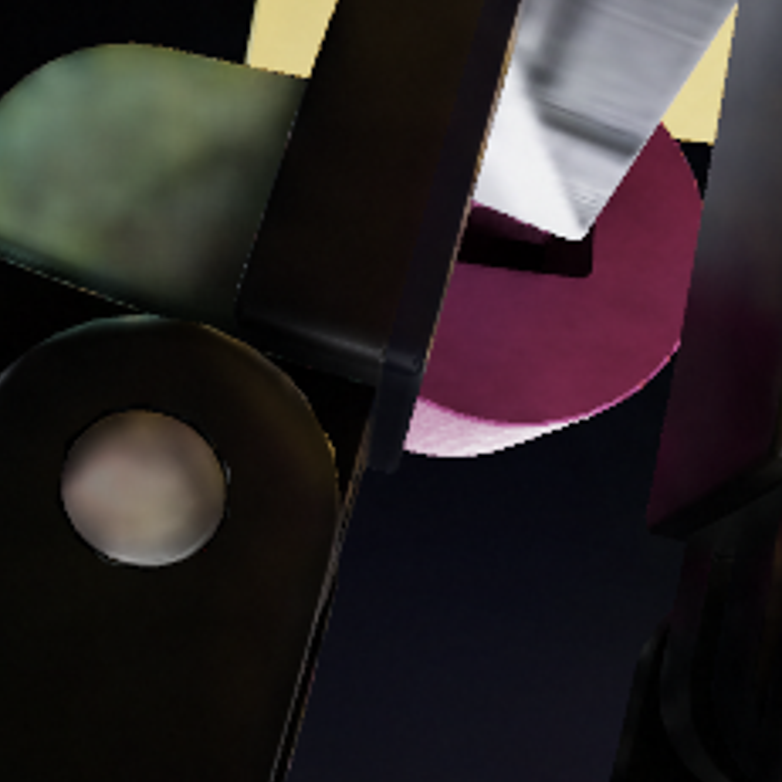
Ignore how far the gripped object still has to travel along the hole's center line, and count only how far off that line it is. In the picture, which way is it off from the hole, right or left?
right
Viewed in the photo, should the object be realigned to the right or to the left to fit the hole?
Left
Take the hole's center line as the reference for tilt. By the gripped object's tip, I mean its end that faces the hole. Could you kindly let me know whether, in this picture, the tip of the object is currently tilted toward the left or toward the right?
The tip is tilted toward the right.
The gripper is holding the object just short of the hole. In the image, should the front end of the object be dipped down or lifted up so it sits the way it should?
down
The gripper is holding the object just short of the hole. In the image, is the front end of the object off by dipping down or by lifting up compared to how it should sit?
up
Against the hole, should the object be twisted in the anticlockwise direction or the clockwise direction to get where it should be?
anticlockwise
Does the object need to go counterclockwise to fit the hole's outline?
Yes
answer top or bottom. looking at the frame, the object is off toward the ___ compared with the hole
top
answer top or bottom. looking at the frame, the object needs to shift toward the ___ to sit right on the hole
bottom
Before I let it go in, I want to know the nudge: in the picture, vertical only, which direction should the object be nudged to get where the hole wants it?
Down
